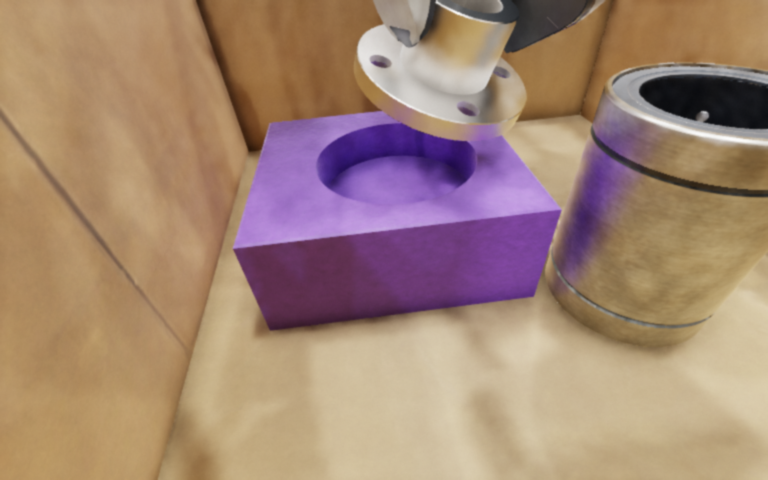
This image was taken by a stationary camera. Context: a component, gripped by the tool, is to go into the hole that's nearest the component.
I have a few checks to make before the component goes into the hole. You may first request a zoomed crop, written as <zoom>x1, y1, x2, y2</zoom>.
<zoom>230, 0, 700, 470</zoom>
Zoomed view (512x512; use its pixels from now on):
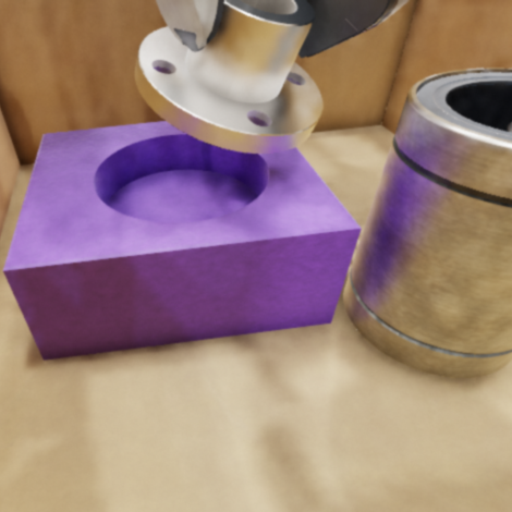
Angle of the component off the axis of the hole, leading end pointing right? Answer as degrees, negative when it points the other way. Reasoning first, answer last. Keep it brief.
Leading end at (226, 92)
20 mm back along its center line: (252, 21)
If it were straight, that would be at (228, 14)
The difference has a component of 22.4 px right
At about 3.88 px/mm, that's 22.4 / 3.88 = 5.8 mm
Its upper end leans asin(5.8 / 20) = 17° that way, so its leading end points left
=> -17
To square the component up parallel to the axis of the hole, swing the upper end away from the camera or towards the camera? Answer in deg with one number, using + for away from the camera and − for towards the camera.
11
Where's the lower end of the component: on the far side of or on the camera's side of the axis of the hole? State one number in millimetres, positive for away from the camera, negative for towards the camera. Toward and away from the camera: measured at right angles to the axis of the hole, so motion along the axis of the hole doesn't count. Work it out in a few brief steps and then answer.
Leading end at (226, 92), hole at (180, 171)
Gap along the axis ≈ 25.8 mm
Pushed straight in, it lands at (223, 170)
Its miss has a component of 0.3 px towards the camera
Scale that way ≈ 1.45 px/mm
Offset = 0.3 / 1.45 = 0.2 mm
=> -0.2
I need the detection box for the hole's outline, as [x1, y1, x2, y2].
[93, 134, 269, 222]
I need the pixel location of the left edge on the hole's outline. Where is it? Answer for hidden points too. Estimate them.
(95, 173)
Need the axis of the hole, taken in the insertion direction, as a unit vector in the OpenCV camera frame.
[0.06, 0.75, 0.66]
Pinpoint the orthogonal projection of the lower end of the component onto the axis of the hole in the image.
(176, 94)
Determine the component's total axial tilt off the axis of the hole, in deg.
20
